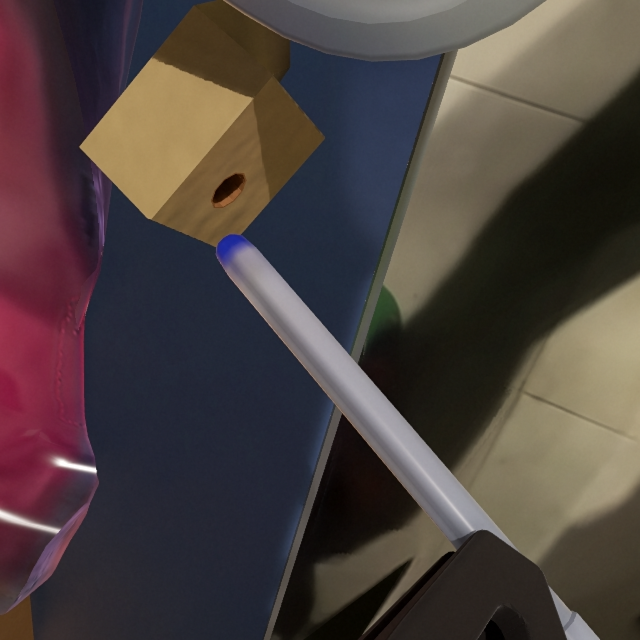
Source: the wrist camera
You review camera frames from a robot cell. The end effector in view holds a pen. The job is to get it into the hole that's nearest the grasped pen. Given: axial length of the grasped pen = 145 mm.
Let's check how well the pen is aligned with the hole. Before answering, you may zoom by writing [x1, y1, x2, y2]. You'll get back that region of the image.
[100, 140, 300, 340]
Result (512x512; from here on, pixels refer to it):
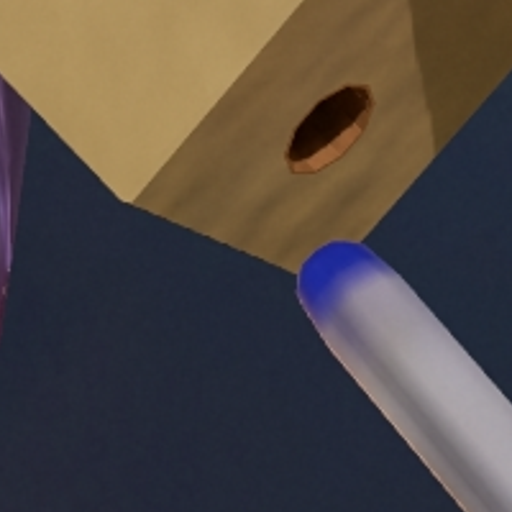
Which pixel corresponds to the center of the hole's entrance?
(330, 129)
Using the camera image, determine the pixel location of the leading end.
(322, 263)
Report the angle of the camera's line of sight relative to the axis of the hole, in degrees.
61
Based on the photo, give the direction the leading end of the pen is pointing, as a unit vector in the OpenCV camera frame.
[-0.63, -0.73, 0.27]
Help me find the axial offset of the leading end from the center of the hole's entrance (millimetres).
9.0
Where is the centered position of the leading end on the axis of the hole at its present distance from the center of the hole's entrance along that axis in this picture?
(395, 193)
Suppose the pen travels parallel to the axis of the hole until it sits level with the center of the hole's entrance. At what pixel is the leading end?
(258, 198)
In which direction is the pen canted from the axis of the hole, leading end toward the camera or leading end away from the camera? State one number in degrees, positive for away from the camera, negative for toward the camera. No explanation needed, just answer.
0
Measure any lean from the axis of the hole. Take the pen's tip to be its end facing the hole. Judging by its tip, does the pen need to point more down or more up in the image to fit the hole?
down
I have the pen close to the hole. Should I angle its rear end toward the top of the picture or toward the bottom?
Top
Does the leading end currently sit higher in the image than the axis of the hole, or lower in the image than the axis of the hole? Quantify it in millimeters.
8.9 mm lower
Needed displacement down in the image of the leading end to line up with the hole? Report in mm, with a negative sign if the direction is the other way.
-8.9
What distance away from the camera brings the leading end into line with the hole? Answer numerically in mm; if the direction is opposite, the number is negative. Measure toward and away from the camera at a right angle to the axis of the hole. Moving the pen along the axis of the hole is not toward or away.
0.5
